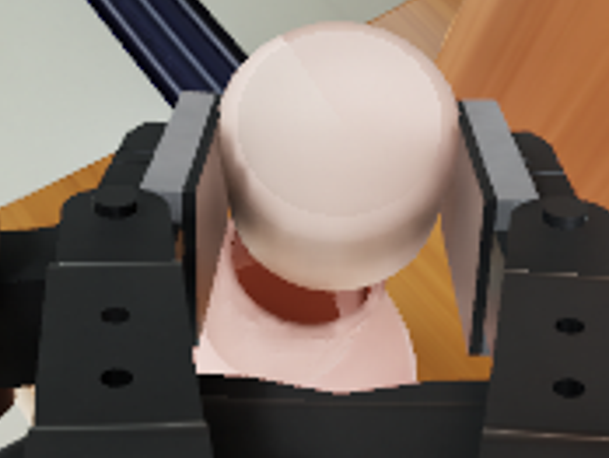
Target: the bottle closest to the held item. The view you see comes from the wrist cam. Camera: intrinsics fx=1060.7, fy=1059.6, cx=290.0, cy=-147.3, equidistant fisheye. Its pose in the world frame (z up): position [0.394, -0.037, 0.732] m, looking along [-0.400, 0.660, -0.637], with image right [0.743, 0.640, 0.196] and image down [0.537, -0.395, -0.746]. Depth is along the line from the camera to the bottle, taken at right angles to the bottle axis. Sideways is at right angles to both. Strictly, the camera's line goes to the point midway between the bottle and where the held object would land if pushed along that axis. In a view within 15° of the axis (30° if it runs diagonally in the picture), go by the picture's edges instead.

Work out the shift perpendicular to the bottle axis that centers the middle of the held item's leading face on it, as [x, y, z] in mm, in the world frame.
[0.7, -1.3, 0.0]

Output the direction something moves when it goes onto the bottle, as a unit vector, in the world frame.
[0.00, 0.00, -1.00]

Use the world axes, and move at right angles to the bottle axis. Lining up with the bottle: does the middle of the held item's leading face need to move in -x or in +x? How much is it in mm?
+x, 0.7 mm

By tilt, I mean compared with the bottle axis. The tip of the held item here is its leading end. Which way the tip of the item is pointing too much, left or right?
It points too much to the right.

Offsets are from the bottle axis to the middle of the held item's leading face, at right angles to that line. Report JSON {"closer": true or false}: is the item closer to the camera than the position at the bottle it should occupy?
{"closer": false}

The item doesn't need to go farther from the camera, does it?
No, it doesn't.

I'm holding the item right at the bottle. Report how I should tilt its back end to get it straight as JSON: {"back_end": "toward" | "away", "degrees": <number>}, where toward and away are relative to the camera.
{"back_end": "away", "degrees": 15}

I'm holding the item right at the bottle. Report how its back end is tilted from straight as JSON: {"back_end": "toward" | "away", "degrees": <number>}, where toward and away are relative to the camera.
{"back_end": "toward", "degrees": 15}
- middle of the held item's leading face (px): [334, 189]
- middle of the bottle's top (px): [304, 257]
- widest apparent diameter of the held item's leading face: 213 px
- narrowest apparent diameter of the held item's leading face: 195 px
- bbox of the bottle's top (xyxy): [219, 185, 388, 335]
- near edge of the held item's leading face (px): [294, 284]
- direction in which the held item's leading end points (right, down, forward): [0.01, 0.62, 0.79]
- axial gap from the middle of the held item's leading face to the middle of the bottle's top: 21.2 mm
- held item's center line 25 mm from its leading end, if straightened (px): [375, 98]
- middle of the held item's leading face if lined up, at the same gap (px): [332, 197]
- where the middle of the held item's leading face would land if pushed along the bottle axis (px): [306, 250]
